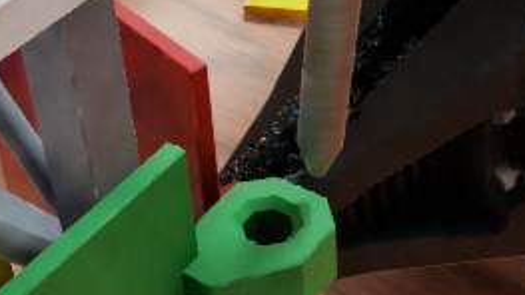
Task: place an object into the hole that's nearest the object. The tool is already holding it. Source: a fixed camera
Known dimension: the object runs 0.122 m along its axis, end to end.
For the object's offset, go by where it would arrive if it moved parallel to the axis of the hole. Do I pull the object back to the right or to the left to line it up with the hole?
left
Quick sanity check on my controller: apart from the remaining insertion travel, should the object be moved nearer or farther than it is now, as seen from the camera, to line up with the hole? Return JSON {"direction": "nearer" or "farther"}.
{"direction": "nearer"}
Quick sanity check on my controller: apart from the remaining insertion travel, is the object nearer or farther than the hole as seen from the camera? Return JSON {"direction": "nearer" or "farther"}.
{"direction": "farther"}
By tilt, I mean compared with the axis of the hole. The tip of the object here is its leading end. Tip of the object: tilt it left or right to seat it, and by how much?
Right by 5°
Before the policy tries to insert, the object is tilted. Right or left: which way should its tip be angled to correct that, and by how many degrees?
Right, 5 degrees
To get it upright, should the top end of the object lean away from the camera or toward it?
away
